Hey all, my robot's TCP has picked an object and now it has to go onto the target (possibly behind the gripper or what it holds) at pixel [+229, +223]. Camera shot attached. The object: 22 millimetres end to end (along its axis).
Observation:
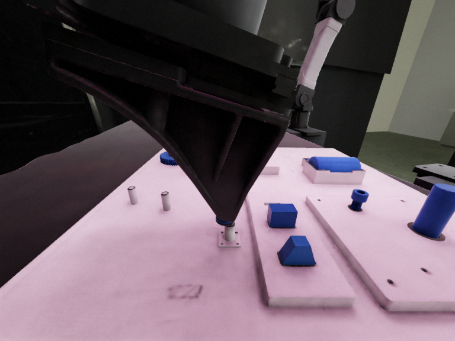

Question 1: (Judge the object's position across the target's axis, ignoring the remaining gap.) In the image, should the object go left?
No

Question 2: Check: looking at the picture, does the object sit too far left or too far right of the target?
Too far left
